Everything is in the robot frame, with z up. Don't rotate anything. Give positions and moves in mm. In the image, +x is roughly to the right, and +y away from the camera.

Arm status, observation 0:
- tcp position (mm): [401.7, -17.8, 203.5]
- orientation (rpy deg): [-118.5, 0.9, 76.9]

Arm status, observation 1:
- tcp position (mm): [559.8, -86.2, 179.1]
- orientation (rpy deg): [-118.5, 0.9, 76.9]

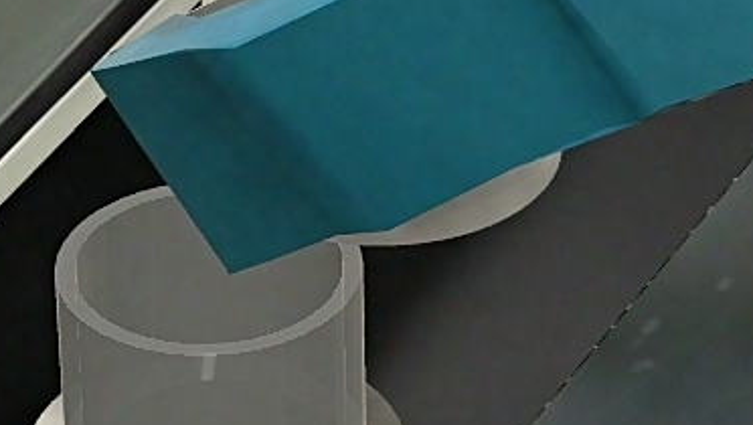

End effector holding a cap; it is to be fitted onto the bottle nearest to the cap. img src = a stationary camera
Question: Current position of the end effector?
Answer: [559.8, -86.2, 179.1]

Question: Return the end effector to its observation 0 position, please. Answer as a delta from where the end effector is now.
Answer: [-158.1, 68.4, 24.4]

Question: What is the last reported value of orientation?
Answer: [-118.5, 0.9, 76.9]
